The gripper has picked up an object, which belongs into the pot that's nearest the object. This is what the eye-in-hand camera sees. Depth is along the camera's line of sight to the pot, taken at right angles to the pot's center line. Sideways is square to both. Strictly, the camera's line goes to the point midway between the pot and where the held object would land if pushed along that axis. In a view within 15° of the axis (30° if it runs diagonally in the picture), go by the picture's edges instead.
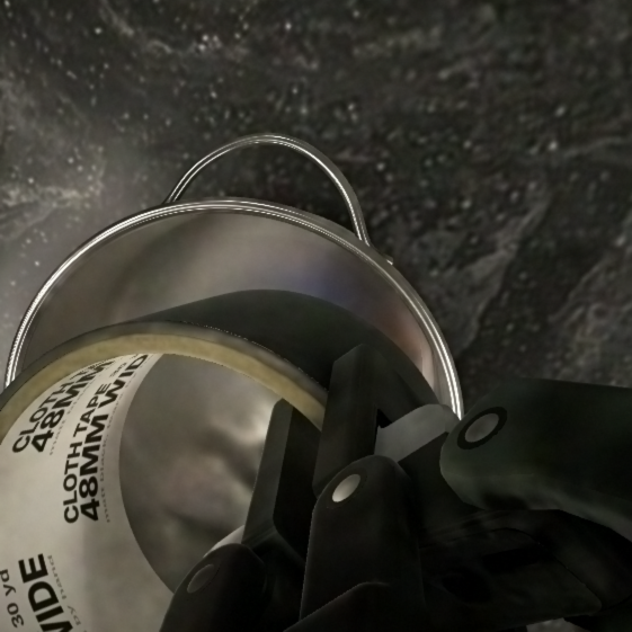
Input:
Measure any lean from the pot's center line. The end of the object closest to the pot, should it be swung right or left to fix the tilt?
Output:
It should be swung left.
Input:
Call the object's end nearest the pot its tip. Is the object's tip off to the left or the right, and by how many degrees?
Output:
The right, 12°
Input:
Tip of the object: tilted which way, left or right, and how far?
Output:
12° to the right
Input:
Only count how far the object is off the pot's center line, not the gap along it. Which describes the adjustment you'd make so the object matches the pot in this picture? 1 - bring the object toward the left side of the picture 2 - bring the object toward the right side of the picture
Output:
1
